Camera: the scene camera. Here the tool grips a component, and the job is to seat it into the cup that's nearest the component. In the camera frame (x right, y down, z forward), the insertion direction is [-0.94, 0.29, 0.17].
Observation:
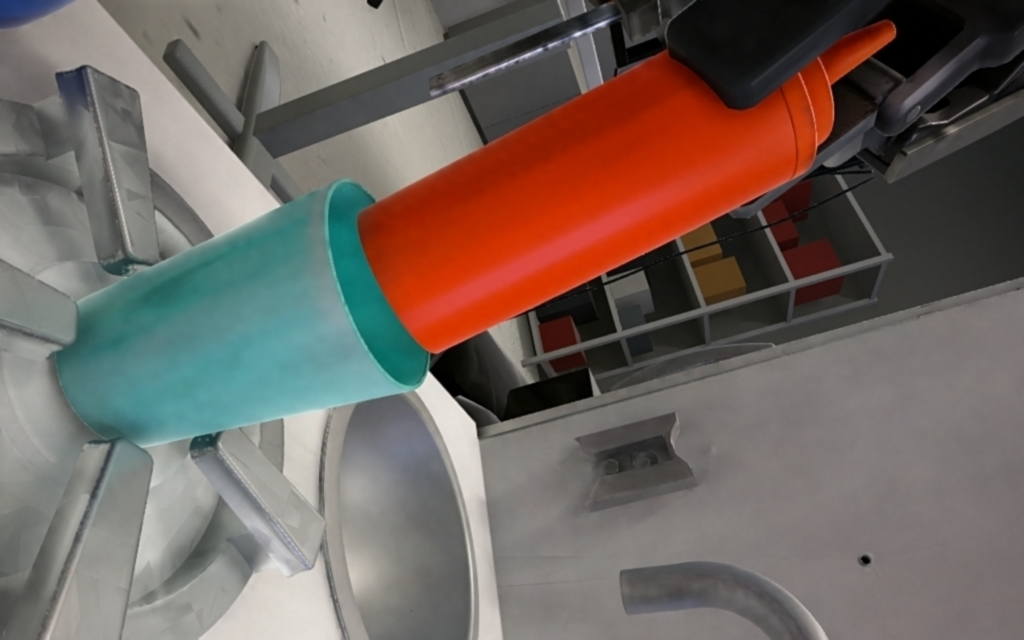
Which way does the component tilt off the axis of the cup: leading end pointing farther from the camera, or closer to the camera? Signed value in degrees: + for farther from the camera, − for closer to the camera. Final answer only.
-4

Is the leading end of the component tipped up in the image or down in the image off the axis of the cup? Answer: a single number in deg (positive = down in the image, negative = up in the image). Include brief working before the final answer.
Leading end at (400, 282)
50 mm back along its center line: (609, 175)
If it were straight, that would be at (623, 209)
The difference has a component of 36.8 px up in the image
At about 4.9 px/mm, that's 36.8 / 4.9 = 7.5 mm
Its rear end leans asin(7.5 / 50) = 9° that way, so its leading end points down in the image
Final answer: 9

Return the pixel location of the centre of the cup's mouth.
(384, 284)

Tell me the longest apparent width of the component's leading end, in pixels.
162 px

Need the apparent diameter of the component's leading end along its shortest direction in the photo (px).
38 px

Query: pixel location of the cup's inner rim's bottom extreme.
(418, 382)

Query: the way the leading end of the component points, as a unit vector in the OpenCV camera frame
[-0.89, 0.44, 0.11]

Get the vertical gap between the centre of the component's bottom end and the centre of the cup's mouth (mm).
3.4 mm

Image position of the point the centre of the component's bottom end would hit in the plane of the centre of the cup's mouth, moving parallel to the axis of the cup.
(386, 287)
